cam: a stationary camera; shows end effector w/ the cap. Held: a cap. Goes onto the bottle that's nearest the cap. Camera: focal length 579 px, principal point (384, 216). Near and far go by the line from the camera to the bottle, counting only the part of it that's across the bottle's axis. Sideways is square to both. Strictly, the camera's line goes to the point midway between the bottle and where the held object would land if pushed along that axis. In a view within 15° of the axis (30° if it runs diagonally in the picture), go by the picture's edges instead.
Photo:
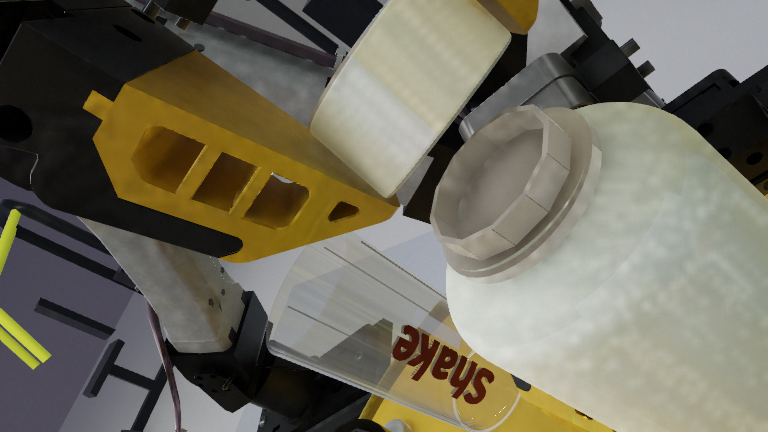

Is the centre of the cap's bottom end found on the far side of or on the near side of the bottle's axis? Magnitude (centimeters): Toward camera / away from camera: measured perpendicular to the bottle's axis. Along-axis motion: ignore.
Far side, 0.5 cm
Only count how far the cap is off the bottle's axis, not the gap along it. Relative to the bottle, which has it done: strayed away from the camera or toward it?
away
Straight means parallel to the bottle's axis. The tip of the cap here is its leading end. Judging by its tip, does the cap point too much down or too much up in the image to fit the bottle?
down
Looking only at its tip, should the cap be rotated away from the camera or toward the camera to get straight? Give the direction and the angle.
Away from the camera, 21.1°
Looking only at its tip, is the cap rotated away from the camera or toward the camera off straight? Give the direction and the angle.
Toward the camera, 21.1°
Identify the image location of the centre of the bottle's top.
(483, 174)
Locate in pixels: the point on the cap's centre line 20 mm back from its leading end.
(377, 64)
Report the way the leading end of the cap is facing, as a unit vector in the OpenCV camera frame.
[0.79, 0.61, 0.05]
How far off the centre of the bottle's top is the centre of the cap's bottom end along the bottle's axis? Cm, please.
1.2 cm
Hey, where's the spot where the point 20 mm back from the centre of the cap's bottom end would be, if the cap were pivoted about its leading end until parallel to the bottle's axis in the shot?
(378, 68)
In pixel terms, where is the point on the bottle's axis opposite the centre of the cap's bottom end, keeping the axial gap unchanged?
(444, 145)
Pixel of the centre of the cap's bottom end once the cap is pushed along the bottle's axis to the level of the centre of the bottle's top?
(488, 150)
